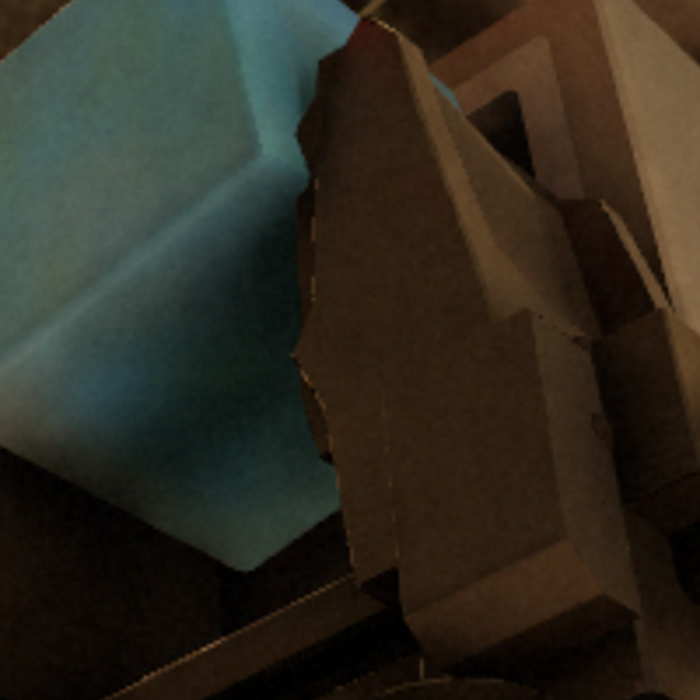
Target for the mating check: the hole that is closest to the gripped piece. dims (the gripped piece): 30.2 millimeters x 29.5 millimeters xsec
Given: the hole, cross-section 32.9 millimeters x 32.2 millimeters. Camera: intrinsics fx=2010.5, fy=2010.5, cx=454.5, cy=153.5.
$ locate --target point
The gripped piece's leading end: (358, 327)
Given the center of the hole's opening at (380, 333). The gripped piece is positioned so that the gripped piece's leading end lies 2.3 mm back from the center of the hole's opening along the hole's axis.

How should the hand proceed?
Turn the gripped piece 8° clockwise, as seen from its tail end. Then guide it straight in.
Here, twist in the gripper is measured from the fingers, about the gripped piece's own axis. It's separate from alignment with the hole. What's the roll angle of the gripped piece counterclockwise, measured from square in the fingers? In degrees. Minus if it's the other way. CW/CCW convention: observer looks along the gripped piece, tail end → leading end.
9
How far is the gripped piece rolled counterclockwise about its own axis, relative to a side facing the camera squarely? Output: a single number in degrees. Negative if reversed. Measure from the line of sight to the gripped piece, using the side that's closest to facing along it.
-29
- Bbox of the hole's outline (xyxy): [214, 84, 585, 597]
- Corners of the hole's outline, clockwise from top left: (214, 272), (516, 84), (585, 408), (235, 597)
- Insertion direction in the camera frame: [0.60, 0.48, 0.64]
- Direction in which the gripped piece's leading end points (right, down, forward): [0.61, 0.48, 0.63]
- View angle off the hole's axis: 49°
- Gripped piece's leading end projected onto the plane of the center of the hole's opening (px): (377, 340)
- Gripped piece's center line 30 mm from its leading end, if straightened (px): (81, 141)
